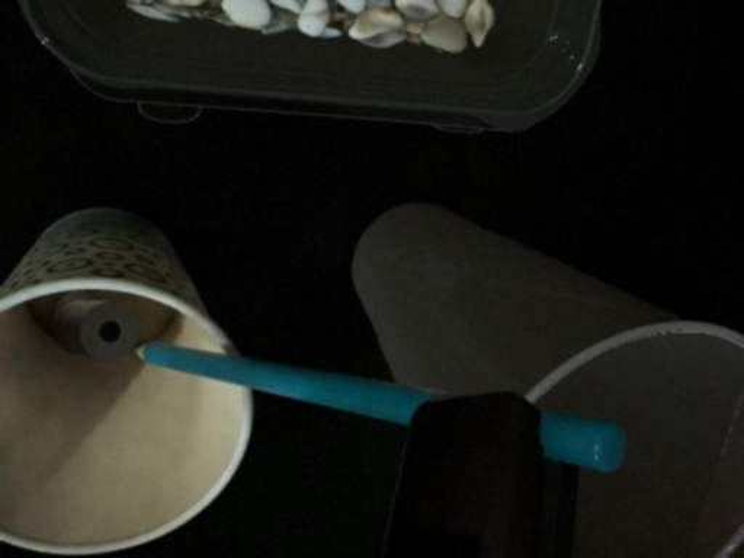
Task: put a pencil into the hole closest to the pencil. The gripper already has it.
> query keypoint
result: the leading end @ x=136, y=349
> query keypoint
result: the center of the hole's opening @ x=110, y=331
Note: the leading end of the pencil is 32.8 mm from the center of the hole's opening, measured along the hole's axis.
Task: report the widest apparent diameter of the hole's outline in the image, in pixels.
22
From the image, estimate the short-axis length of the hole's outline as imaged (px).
21
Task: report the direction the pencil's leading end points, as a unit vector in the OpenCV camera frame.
[-0.62, 0.00, 0.79]
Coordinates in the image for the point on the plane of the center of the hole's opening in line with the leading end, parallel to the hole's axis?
x=100, y=344
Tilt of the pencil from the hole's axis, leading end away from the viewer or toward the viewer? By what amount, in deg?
0.6 deg away
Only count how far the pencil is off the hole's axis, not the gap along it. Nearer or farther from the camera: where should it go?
farther
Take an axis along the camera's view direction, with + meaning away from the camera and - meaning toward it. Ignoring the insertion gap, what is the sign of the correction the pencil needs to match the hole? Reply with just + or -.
+
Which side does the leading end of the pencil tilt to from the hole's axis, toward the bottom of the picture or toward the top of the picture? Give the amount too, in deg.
0.8 deg up
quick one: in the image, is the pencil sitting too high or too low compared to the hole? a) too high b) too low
b
